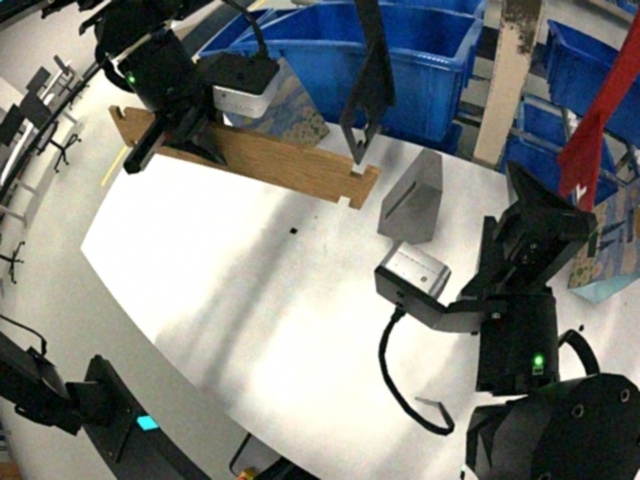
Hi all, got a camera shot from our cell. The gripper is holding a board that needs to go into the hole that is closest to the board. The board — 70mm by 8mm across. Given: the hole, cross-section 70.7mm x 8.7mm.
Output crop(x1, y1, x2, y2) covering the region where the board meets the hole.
crop(140, 40, 460, 360)
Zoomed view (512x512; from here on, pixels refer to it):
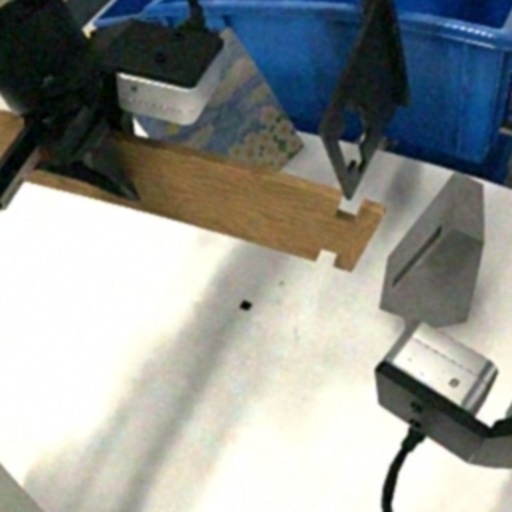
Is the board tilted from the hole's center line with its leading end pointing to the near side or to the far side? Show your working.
If it were straight, the board would be seen about 78° from end-on
It's seen about 81° from end-on
Its tail end leans 81 - 78 = 3° to the far side, so its leading end points to the near side
Answer: Near side
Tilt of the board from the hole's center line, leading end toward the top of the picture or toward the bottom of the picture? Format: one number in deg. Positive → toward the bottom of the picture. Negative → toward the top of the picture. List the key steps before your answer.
Leading end at (367, 242)
50 mm back along its center line: (292, 218)
If it were straight, that would be at (293, 215)
The difference has a component of 3.4 px toward the bottom of the picture
At about 1.59 px/mm, that's 3.4 / 1.59 = 2.1 mm
Its tail end leans asin(2.1 / 50) = 2° that way, so its leading end points toward the top of the picture
Answer: -2
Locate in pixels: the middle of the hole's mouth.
(415, 258)
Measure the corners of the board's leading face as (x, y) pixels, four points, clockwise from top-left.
(387, 204), (385, 214), (351, 274), (353, 264)
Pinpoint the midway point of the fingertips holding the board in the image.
(135, 194)
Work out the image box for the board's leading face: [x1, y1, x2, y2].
[351, 204, 387, 274]
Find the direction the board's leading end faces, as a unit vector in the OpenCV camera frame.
[0.96, 0.29, 0.04]
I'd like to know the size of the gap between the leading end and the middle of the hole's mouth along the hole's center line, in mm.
32.9 mm
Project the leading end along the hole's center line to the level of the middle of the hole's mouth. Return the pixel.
(414, 260)
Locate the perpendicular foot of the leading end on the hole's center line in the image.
(368, 240)
